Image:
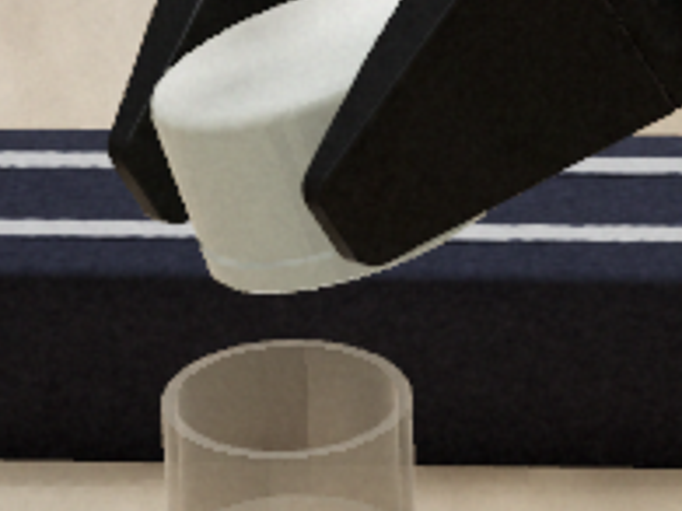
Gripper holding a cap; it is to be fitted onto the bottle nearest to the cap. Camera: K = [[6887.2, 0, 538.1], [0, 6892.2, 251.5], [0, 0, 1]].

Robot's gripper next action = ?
Tilt the cap's tail end 17° right and 6° towards the camera, pivoting on its leading end. Move the cap 0.0084 m left and 0.0073 m towards the camera. Then slide it straight on.
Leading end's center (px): (364, 217)
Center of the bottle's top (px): (286, 397)
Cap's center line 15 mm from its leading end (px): (314, 83)
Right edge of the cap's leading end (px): (519, 166)
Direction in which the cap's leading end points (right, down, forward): [0.32, 0.88, 0.35]
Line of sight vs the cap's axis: 70°
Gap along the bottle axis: 0.0160 m
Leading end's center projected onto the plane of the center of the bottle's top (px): (369, 360)
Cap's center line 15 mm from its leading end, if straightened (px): (359, 80)
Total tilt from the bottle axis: 18°
